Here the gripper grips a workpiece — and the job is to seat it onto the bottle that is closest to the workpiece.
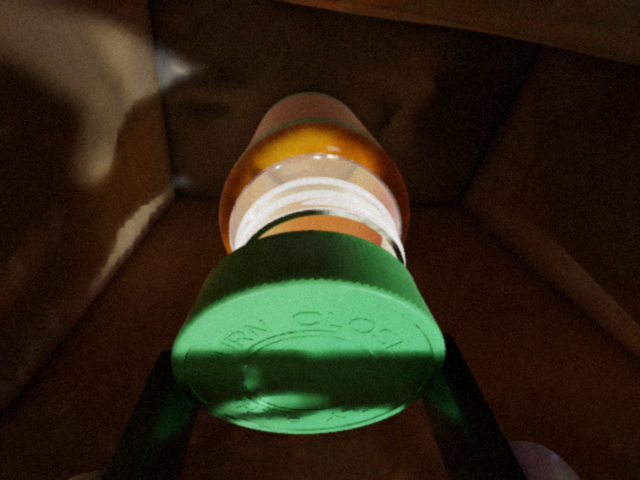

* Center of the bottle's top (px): (320, 287)
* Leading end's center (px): (310, 320)
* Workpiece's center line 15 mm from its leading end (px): (311, 364)
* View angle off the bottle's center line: 44 deg
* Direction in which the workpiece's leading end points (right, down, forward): [-0.04, -0.57, 0.82]
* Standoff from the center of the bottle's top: 11.9 mm
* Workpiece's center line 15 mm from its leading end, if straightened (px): (311, 364)
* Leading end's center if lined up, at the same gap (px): (322, 314)
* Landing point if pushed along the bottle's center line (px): (309, 293)
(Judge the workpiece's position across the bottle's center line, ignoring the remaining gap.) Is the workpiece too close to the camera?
No.
